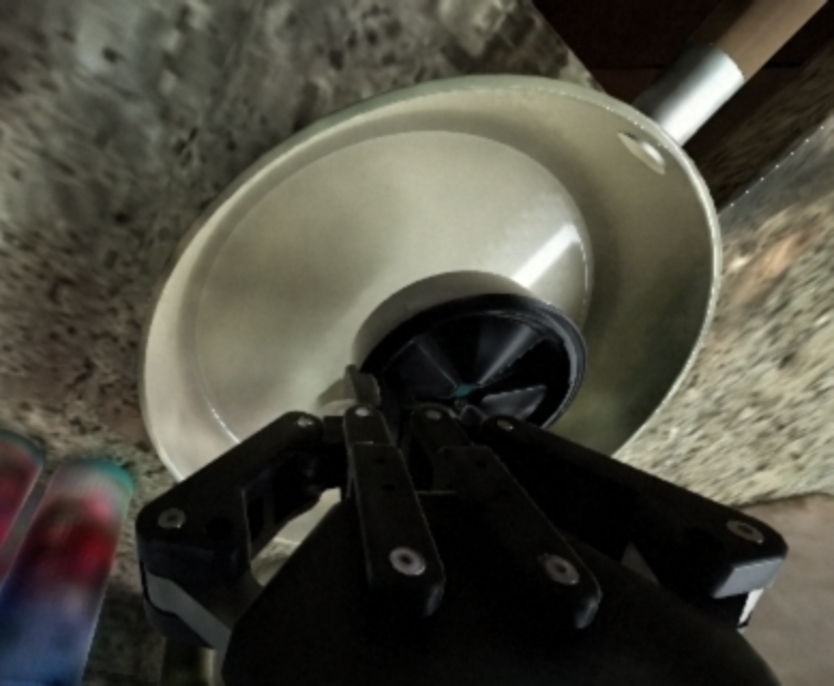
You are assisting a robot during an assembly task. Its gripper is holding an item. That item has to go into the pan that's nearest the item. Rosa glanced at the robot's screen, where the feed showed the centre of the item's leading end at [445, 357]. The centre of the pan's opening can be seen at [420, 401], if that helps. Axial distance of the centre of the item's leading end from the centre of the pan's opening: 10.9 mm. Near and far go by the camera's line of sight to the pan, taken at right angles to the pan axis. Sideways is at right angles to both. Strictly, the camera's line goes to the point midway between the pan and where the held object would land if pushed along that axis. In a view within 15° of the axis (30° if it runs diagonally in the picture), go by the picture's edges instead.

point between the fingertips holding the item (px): [368, 385]
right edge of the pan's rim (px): [713, 256]
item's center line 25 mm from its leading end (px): [469, 391]
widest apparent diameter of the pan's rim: 592 px
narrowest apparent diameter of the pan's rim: 428 px
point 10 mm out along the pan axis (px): [427, 415]
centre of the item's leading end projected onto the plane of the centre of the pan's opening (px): [436, 344]
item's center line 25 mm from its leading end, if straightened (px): [470, 393]
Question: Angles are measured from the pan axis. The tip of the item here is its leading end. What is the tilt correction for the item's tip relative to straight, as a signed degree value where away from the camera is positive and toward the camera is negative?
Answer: -2°
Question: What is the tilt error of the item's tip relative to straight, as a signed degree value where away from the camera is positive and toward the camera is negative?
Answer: +2°
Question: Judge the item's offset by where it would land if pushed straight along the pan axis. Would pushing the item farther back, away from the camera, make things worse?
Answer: No
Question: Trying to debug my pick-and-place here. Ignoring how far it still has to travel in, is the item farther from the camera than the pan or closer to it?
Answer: Closer
